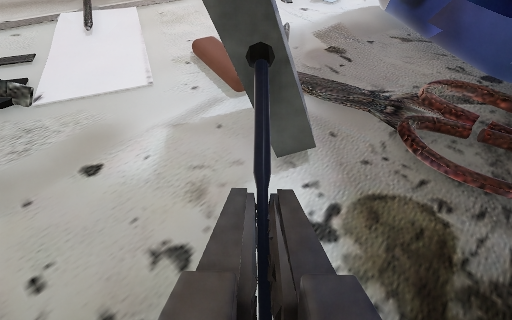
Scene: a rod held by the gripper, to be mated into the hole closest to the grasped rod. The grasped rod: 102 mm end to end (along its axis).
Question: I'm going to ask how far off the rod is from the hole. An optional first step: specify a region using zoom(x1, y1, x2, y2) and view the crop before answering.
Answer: zoom(210, 20, 320, 130)
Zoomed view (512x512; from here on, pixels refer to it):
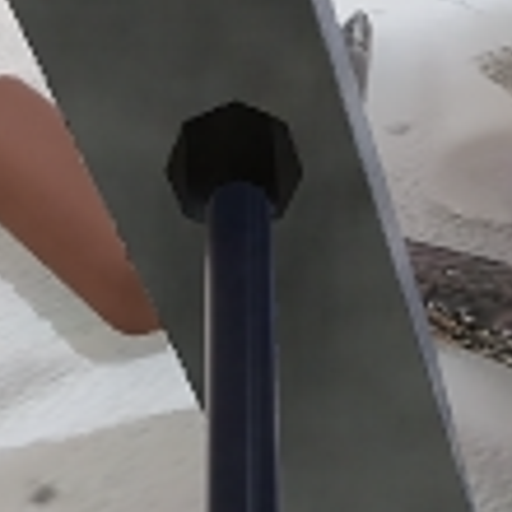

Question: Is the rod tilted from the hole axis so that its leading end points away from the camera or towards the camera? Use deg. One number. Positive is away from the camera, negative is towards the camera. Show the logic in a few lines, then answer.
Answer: Leading end at (239, 207)
20 mm back along its center line: (242, 392)
If it were straight, that would be at (245, 340)
The difference has a component of 55.6 px away from the camera
At about 12.32 px/mm, that's 55.6 / 12.32 = 4.5 mm
Its rear end leans asin(4.5 / 20) = 13° that way, so its leading end points towards the camera
=> -13
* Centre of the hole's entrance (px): (234, 171)
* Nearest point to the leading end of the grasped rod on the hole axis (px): (235, 201)
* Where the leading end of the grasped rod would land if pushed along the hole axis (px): (237, 176)
